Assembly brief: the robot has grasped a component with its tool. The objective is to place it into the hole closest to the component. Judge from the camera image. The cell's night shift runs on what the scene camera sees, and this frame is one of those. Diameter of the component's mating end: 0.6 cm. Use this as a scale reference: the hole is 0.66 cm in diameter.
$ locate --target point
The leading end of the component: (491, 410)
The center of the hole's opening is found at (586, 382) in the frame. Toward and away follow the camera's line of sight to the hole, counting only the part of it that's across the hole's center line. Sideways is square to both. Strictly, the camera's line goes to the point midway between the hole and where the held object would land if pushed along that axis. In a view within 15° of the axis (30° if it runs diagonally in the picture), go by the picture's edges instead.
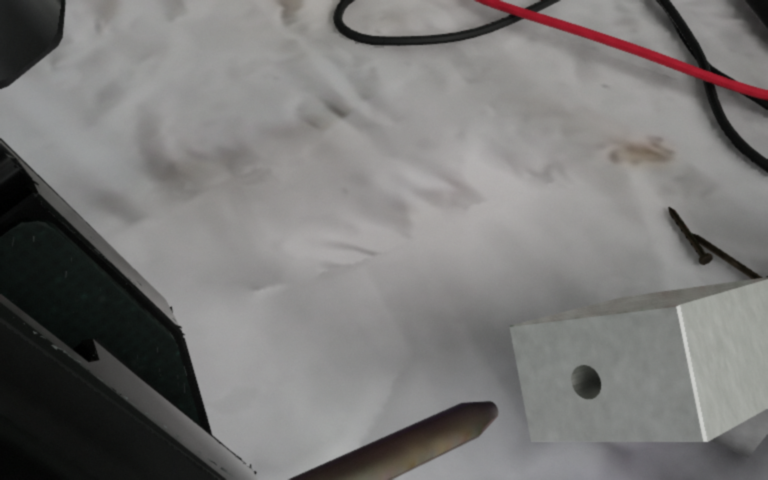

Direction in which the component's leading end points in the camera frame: [0.74, -0.18, 0.65]
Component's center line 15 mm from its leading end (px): (426, 440)
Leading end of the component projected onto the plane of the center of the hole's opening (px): (598, 371)
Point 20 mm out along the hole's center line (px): (523, 404)

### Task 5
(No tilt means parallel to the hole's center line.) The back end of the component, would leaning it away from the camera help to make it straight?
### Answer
No
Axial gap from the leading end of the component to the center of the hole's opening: 33 mm

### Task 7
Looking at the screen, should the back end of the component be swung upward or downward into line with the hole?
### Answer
upward

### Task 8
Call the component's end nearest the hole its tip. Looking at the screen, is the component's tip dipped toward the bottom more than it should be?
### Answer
No
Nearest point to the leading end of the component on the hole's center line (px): (478, 421)

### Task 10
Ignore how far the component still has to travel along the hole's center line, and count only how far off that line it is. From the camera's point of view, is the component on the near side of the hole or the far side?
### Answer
The near side.
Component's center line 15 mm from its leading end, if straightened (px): (429, 432)
